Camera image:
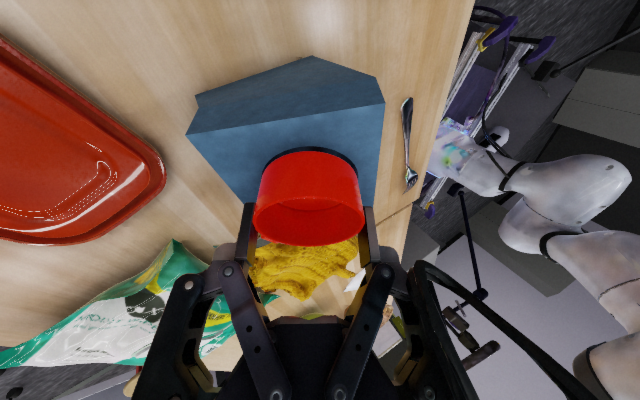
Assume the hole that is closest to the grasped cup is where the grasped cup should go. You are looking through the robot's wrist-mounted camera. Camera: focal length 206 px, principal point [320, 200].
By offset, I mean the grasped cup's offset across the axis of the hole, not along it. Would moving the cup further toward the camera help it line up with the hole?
No
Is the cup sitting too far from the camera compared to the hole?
No
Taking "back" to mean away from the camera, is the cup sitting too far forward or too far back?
too far forward
